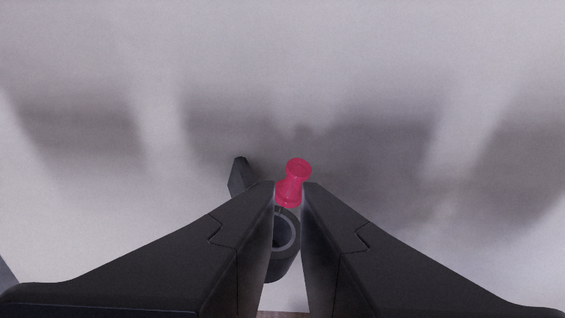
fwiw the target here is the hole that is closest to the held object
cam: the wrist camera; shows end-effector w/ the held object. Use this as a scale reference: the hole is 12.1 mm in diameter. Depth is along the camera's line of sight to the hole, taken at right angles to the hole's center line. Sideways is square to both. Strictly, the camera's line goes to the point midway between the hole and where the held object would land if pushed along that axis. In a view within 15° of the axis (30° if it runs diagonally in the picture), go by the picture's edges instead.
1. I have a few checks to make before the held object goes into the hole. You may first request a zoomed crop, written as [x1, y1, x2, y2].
[180, 128, 370, 318]
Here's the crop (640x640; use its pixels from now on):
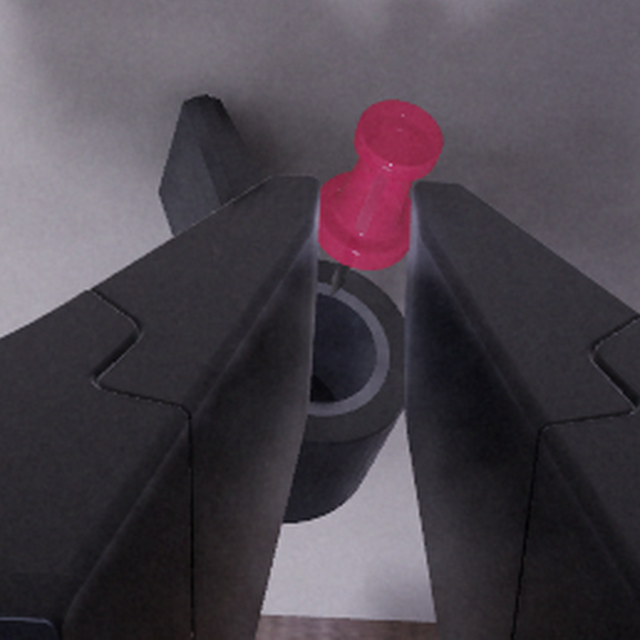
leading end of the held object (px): x=331, y=297
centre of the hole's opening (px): x=315, y=346
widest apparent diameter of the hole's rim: 128 px
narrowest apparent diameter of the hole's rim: 107 px
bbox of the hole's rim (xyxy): [253, 292, 376, 403]
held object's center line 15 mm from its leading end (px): x=374, y=195
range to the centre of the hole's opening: 15.5 cm
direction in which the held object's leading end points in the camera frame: [-0.24, 0.63, 0.74]
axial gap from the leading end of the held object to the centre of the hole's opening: 14.8 mm
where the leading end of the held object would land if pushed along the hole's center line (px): x=293, y=381
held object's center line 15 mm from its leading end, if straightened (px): x=376, y=197

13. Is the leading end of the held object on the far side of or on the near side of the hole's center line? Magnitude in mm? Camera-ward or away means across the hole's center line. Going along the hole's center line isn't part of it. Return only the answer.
4.5 mm to the near side

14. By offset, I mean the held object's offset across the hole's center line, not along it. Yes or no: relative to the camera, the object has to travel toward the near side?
No
